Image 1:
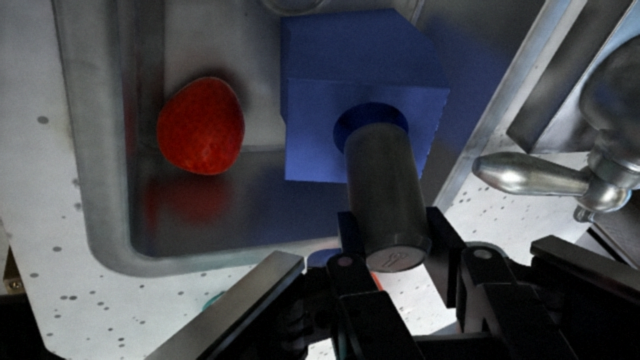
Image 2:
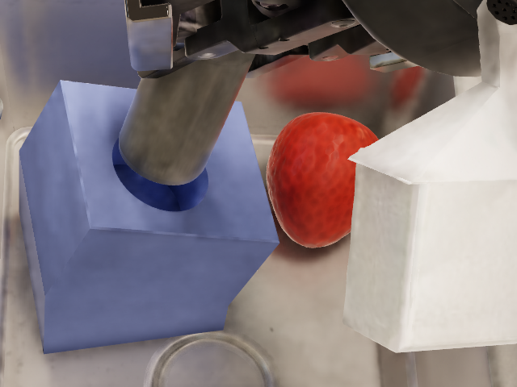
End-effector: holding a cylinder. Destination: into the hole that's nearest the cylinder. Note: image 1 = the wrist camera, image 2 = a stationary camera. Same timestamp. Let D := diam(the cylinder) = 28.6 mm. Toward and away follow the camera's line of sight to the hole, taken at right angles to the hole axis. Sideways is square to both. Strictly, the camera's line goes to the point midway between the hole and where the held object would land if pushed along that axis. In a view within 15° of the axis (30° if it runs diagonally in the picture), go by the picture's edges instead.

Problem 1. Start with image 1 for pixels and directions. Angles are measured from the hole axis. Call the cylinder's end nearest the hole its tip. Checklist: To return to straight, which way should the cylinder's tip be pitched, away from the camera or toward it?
The tip should be pitched 11° away from the camera.
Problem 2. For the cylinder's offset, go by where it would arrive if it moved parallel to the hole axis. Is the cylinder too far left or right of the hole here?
right
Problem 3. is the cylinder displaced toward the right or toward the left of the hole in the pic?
toward the right
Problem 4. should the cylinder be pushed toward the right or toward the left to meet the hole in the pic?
toward the left
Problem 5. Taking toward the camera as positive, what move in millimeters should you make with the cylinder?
1.7 mm
